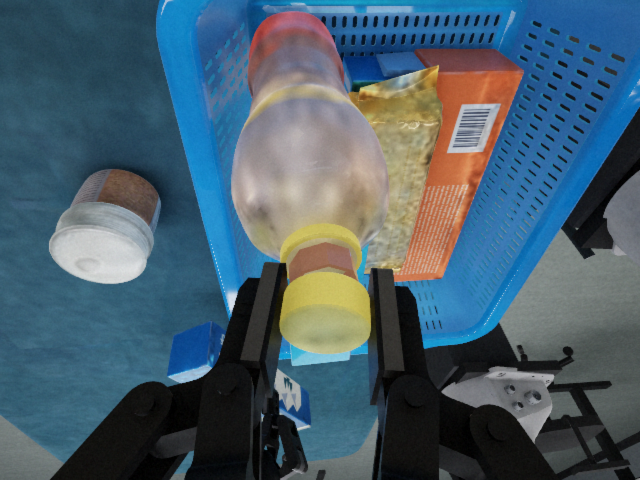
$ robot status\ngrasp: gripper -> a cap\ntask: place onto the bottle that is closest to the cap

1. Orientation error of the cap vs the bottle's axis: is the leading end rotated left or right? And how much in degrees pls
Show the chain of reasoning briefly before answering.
Leading end at (326,297)
10 mm back along its center line: (325,322)
If it were straight, that would be at (329,322)
The difference has a component of 4.5 px left
At about 3.09 px/mm, that's 4.5 / 3.09 = 1.5 mm
Its tail end leans asin(1.5 / 10) = 9° that way, so its leading end points right
Answer: 9° right

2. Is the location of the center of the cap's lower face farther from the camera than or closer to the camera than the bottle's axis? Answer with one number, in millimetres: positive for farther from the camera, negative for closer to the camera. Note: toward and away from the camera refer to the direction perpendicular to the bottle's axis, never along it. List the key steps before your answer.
Leading end at (326,297), bottle at (325,287)
Gap along the axis ≈ 2.8 mm
Pushed straight on, it lands at (325,291)
Its miss has a component of 4.1 px farther from the camera
Scale that way ≈ 1.75 px/mm
Offset = 4.1 / 1.75 = 2.3 mm
Answer: 2.3

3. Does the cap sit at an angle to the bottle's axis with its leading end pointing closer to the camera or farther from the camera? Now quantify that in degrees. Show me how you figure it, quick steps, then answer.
Leading end at (326,297)
10 mm back along its center line: (325,322)
If it were straight, that would be at (329,322)
The difference has a component of 0.4 px closer to the camera
At about 1.67 px/mm, that's 0.4 / 1.67 = 0.2 mm
Its tail end leans asin(0.2 / 10) = 1° that way, so its leading end points farther from the camera
Answer: 1° farther

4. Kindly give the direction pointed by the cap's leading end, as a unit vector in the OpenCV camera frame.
[0.05, -0.70, 0.71]

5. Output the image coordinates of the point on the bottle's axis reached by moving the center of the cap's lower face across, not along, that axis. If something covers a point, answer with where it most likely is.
(325,293)
